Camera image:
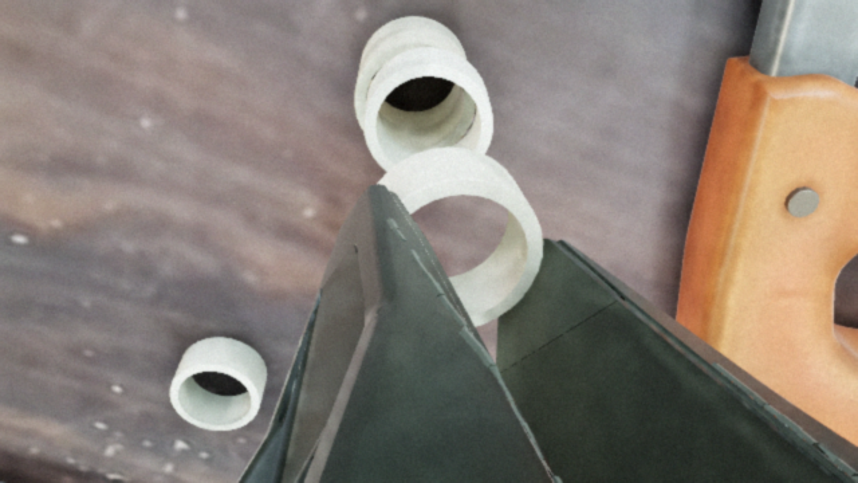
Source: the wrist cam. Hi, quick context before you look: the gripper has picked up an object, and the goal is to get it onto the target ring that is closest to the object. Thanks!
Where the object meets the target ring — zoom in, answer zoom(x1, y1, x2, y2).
zoom(300, 0, 650, 350)
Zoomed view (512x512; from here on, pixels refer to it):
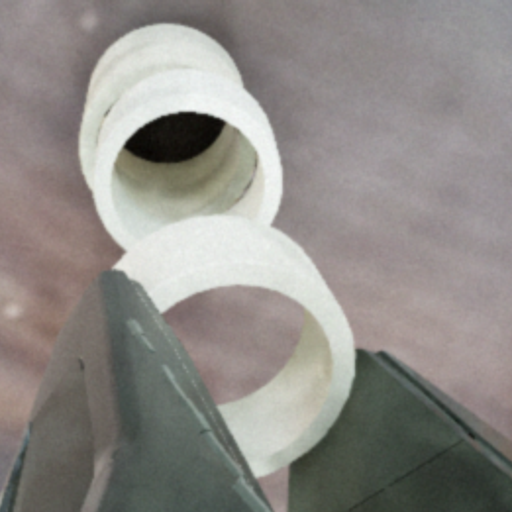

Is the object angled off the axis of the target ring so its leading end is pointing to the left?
Yes

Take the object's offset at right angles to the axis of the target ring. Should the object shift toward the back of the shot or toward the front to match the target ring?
Toward the front

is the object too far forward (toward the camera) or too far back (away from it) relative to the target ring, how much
too far back, 2 mm

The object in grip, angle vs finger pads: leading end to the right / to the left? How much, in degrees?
0°

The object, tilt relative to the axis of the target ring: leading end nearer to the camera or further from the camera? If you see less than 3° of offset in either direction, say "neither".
neither

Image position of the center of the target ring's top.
[187, 186]

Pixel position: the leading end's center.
[210, 325]

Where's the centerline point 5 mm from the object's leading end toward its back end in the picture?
[219, 352]

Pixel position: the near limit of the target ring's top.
[181, 92]

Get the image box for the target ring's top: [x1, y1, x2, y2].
[92, 93, 283, 272]

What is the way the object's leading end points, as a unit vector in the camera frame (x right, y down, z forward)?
[-0.15, -0.48, 0.86]

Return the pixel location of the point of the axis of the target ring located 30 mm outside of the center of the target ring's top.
[195, 315]

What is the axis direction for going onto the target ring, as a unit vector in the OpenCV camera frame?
[-0.02, -0.51, 0.86]

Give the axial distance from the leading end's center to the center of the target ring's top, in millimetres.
28

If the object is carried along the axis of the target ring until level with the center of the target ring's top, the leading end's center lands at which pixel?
[200, 203]

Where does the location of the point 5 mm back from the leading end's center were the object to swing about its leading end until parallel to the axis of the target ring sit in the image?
[212, 353]
